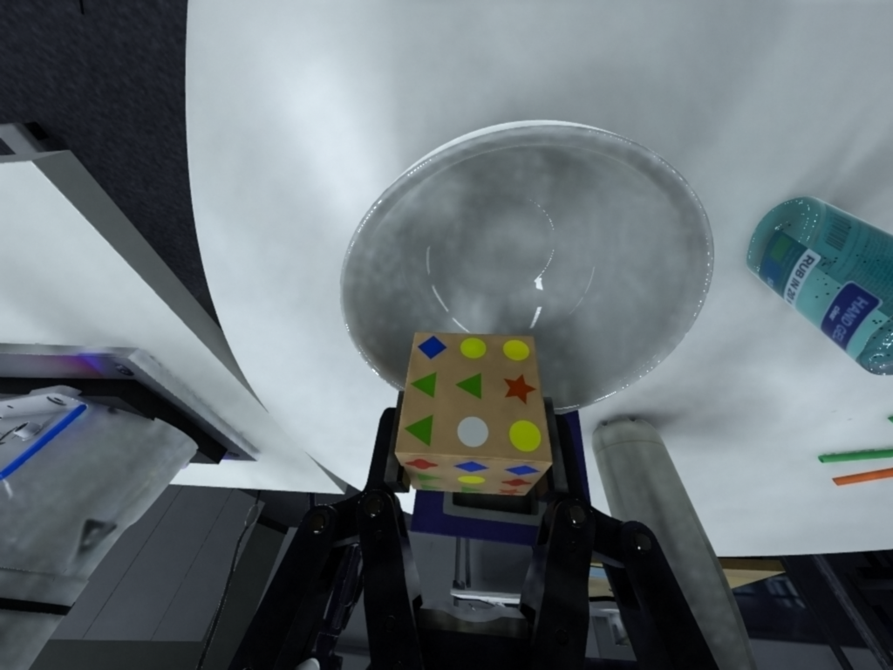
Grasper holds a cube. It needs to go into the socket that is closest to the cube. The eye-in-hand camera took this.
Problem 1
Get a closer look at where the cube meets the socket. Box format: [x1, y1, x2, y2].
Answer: [250, 260, 580, 590]
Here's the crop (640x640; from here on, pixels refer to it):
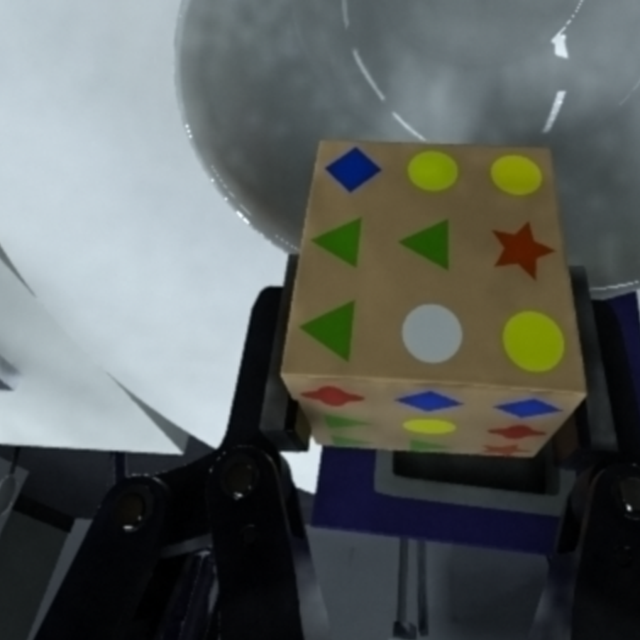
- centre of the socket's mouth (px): (477, 393)
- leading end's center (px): (425, 343)
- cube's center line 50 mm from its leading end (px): (429, 254)
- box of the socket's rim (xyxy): [391, 304, 561, 497]
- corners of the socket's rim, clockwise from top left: (404, 304), (551, 323), (561, 497), (391, 476)
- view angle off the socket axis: 16 deg
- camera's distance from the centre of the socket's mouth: 23.0 cm
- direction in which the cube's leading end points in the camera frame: [0.04, 0.63, 0.77]
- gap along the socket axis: 60 mm
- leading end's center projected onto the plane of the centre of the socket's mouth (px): (400, 382)
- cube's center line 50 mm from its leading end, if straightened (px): (463, 283)
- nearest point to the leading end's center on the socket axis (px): (526, 358)
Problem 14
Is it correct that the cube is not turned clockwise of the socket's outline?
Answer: Yes
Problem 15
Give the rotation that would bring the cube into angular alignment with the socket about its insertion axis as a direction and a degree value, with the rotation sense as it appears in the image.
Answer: clockwise 3 deg
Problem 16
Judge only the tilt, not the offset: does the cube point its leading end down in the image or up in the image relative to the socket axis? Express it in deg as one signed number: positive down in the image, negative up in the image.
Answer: 7
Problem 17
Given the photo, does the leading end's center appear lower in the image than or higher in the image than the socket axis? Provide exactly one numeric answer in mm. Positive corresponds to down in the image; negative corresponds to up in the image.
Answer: -3
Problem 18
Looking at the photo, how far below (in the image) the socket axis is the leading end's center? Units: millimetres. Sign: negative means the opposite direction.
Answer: -3
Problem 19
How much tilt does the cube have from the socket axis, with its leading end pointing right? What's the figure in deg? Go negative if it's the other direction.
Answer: 7
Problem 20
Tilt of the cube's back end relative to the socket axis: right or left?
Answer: left
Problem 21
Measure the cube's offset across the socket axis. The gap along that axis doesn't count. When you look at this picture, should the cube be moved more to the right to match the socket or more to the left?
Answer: right
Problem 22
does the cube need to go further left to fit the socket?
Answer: no
